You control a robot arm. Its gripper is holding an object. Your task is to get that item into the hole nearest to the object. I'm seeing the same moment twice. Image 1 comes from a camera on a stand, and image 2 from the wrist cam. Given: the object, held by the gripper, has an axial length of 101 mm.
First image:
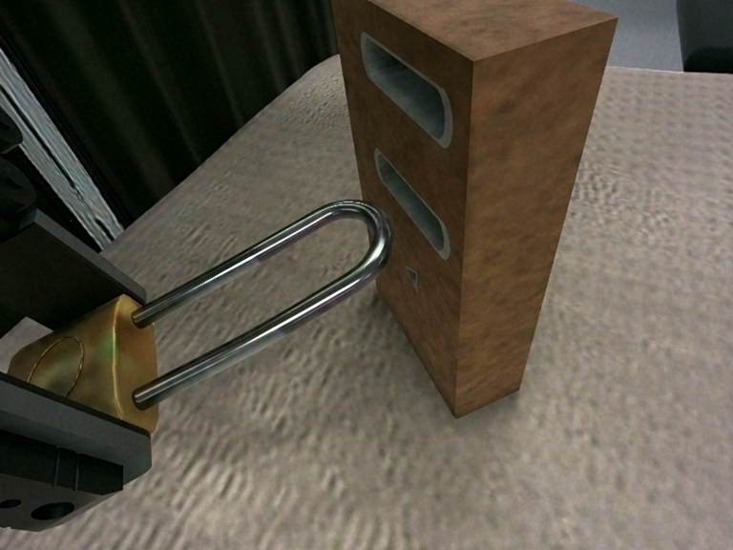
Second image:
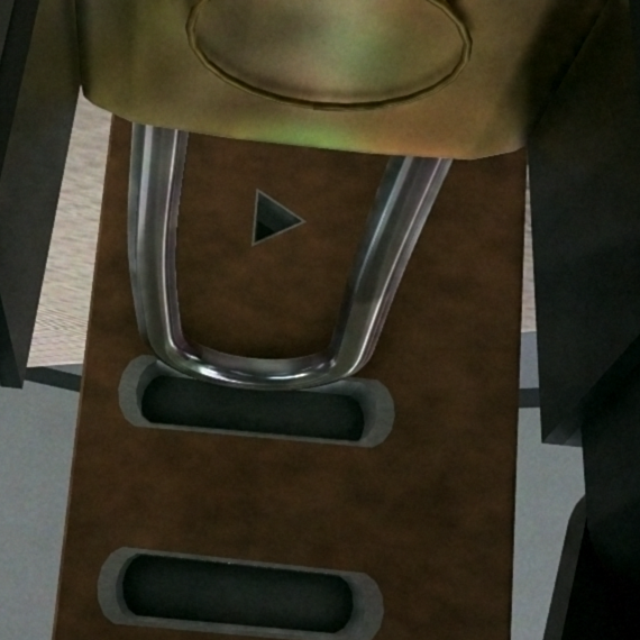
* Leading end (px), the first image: (388, 216)
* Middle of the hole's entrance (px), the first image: (407, 199)
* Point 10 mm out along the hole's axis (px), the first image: (370, 212)
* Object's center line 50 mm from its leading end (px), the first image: (208, 316)
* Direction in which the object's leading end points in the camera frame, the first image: [0.87, -0.48, -0.01]
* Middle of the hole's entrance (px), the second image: (256, 400)
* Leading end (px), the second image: (248, 381)
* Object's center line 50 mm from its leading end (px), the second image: (288, 198)
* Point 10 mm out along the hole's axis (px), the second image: (259, 390)
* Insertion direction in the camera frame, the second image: [-0.02, 0.21, 0.98]
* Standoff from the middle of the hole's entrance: 6.0 mm
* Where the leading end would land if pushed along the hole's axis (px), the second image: (247, 387)
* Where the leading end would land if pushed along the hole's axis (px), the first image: (410, 208)

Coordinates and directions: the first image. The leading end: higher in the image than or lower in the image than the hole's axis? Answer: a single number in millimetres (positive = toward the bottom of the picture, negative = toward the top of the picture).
2.4

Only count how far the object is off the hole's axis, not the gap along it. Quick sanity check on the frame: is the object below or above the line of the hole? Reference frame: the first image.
Below

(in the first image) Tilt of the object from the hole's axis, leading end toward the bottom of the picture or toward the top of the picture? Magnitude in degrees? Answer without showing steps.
Up, 9 degrees

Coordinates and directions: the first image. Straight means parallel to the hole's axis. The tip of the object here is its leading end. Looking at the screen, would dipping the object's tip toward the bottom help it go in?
Yes

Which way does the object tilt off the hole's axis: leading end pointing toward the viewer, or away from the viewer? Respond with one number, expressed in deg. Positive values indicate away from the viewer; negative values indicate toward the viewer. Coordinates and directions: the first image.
-10
